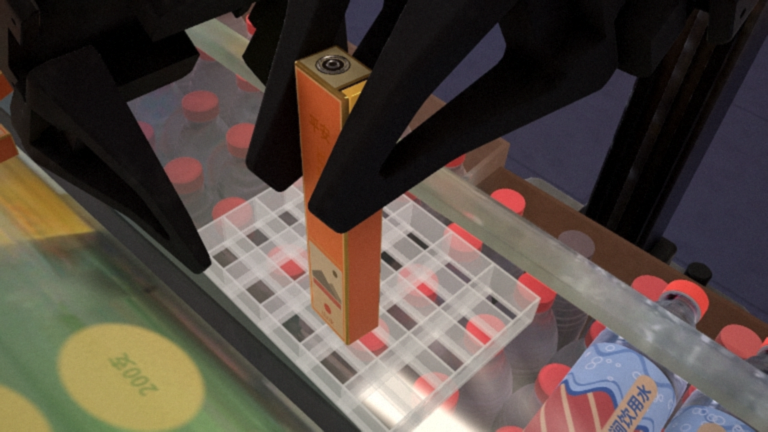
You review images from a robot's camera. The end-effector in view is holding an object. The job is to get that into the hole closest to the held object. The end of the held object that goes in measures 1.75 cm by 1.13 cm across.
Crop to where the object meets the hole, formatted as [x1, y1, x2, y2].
[220, 202, 450, 432]
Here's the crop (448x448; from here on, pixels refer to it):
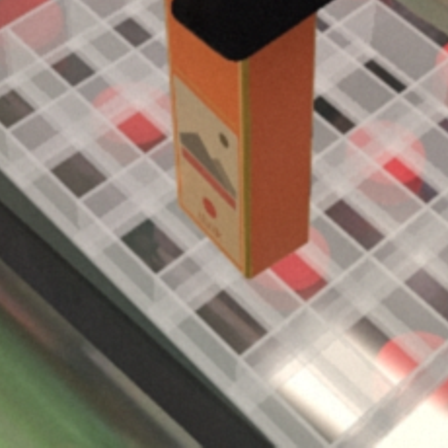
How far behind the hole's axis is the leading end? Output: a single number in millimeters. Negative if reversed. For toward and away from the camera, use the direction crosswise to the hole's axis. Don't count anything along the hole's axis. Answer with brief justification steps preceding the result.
Leading end at (242, 224), hole at (230, 290)
Gap along the axis ≈ 20.1 mm
Pushed straight in, it lands at (239, 299)
Its miss has a component of 8.9 px toward the viewer
Scale that way ≈ 5.56 px/mm
Offset = 8.9 / 5.56 = 1.6 mm
So: -1.6
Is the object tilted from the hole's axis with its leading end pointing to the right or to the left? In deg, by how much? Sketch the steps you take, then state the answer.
Leading end at (242, 224)
30 mm back along its center line: (240, 80)
If it were straight, that would be at (249, 89)
The difference has a component of 9.6 px to the left
At about 7.75 px/mm, that's 9.6 / 7.75 = 1.2 mm
Its upper end leans asin(1.2 / 30) = 2° that way, so its leading end points to the right
So: Right, 2 degrees
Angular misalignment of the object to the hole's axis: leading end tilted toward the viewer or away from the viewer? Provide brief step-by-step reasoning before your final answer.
Leading end at (242, 224)
30 mm back along its center line: (240, 80)
If it were straight, that would be at (249, 89)
The difference has a component of 8.5 px away from the viewer
At about 5.89 px/mm, that's 8.5 / 5.89 = 1.4 mm
Its upper end leans asin(1.4 / 30) = 3° that way, so its leading end points toward the viewer
So: Toward
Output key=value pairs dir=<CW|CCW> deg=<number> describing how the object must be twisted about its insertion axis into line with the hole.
dir=CCW deg=6
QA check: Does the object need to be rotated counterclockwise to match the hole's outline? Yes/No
Yes
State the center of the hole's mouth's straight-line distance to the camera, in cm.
22.4 cm
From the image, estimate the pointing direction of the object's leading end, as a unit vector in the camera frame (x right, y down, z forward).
[-0.03, 0.72, 0.70]
